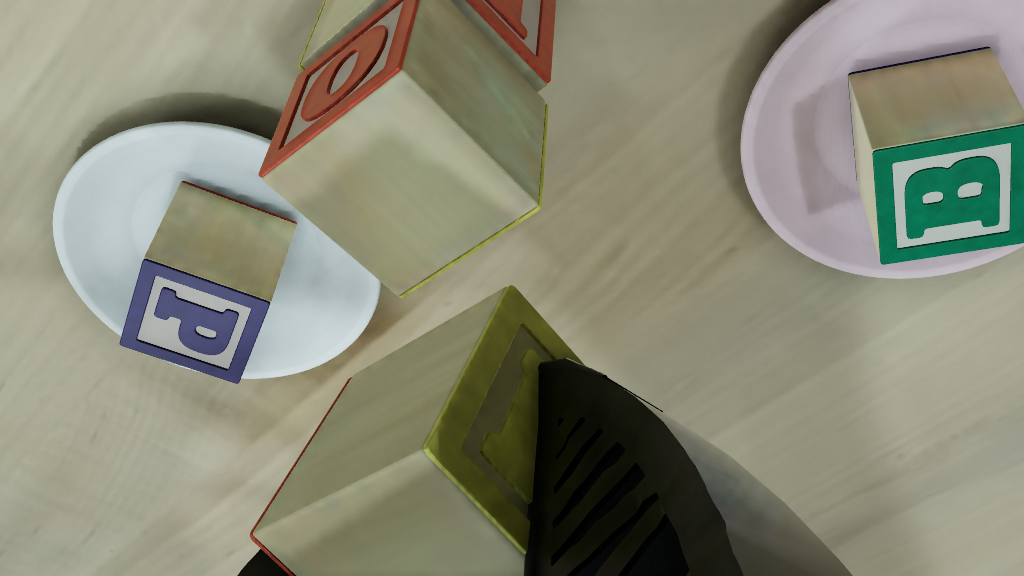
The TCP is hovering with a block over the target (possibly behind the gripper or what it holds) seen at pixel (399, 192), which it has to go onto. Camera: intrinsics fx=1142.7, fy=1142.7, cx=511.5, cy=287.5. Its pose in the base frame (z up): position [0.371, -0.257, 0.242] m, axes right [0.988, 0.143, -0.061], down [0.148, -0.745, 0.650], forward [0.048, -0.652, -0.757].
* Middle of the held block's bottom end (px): [500, 411]
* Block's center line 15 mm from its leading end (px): [462, 493]
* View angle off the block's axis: 45°
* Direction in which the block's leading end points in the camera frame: [0.29, -0.57, 0.77]
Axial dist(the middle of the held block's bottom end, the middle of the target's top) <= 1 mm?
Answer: No
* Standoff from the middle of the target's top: 3.33 cm
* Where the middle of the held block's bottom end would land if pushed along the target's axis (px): [515, 249]
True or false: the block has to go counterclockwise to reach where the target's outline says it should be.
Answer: False.
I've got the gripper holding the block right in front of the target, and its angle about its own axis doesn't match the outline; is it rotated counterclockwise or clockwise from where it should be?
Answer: It's rotated 2° counterclockwise from where it should be.
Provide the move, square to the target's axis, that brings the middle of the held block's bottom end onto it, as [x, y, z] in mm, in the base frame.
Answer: [-18.1, 7.1, 0.0]
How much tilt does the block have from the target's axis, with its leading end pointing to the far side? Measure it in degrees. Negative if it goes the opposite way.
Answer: 2
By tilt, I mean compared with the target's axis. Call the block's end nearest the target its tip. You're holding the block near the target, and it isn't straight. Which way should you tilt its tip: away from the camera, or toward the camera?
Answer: toward
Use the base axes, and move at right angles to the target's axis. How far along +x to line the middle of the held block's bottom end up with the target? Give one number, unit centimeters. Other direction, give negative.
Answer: -1.81
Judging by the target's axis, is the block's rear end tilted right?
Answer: No
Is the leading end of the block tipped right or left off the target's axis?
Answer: Right
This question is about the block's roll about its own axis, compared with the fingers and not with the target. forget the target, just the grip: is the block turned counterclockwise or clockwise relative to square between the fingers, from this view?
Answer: counterclockwise
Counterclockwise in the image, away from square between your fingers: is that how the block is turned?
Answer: Yes
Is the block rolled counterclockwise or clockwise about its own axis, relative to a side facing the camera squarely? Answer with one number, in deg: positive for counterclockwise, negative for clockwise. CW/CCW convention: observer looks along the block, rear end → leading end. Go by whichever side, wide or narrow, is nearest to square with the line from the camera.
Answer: -30
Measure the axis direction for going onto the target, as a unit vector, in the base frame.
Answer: [0.00, 0.00, -1.00]
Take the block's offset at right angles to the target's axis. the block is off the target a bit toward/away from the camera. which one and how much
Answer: away, 6.9 mm
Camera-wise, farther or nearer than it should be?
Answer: Farther
